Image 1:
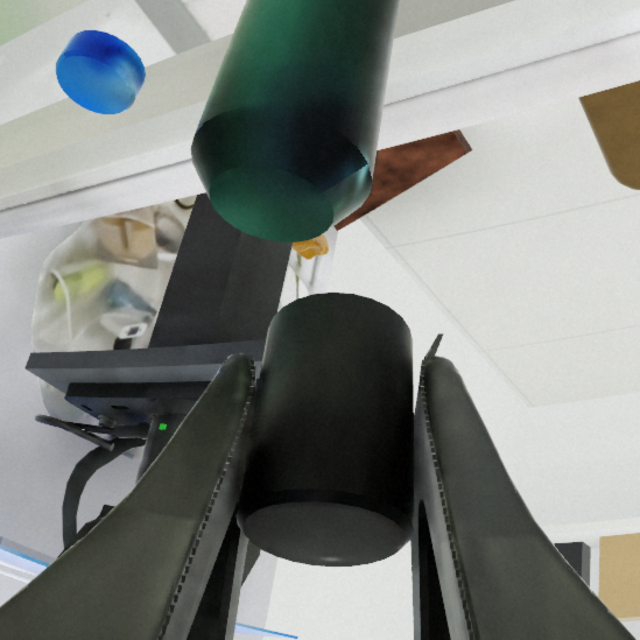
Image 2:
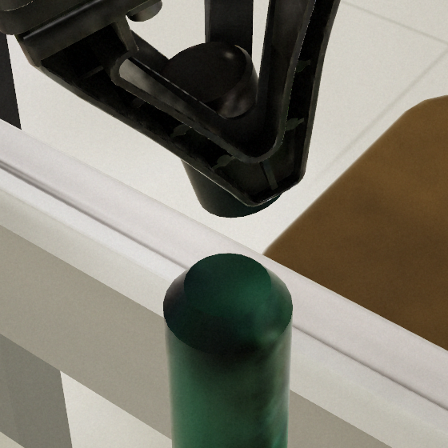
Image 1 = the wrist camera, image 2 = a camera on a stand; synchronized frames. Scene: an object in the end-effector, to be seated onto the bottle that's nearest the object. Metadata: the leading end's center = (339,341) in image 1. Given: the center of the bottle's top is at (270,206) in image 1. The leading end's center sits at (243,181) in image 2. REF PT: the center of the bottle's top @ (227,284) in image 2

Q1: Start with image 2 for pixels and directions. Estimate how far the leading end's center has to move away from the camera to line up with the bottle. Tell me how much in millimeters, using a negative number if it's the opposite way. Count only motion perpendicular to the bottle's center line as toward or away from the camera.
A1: -15.4
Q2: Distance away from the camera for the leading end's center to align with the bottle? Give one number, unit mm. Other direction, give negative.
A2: -15.4
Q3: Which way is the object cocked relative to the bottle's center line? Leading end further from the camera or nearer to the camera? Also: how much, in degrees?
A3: further, 2°
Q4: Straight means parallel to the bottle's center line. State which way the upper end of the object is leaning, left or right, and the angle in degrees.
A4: Left, 16 degrees
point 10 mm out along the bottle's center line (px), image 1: (256,263)
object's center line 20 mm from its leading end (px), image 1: (330,458)
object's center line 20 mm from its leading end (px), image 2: (216,114)
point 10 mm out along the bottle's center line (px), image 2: (227,252)
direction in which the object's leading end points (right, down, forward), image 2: [0.29, 0.66, 0.69]
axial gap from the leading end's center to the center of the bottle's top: 15.9 mm
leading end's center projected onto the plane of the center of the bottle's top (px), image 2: (243,234)
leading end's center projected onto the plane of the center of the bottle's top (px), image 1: (354,251)
